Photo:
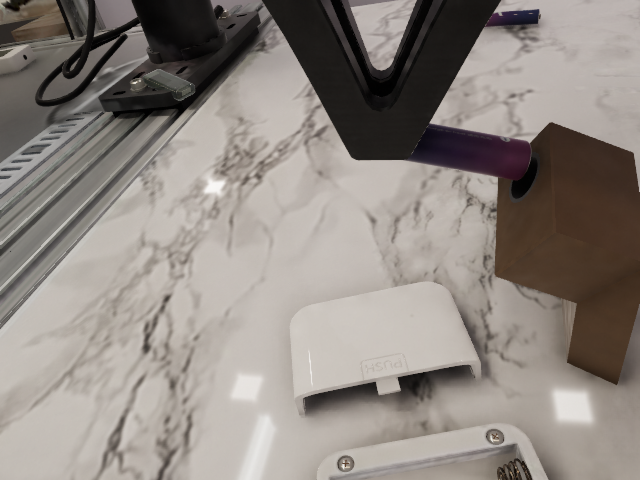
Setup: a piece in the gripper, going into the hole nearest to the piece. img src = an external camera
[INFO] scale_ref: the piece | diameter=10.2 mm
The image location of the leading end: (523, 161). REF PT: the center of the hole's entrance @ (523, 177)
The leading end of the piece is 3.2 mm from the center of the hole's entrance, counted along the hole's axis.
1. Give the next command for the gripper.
Swing the piece's tail end 9° toward the top of the picture and 2° to the near side, pivoting on its leading end. Move the piece 3.9 mm toward the bottom of the picture and 2.9 mm to the far side. Then slide it straight in.

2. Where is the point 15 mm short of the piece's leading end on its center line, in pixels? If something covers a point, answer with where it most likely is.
(466, 150)

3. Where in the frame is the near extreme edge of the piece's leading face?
(531, 163)

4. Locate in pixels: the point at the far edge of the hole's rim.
(515, 174)

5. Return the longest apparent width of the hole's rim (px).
46

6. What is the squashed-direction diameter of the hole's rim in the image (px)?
19

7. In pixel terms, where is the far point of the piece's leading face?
(516, 158)

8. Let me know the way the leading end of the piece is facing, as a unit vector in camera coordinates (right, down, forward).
[0.98, 0.17, 0.02]

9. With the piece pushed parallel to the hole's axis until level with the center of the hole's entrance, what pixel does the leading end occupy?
(535, 165)
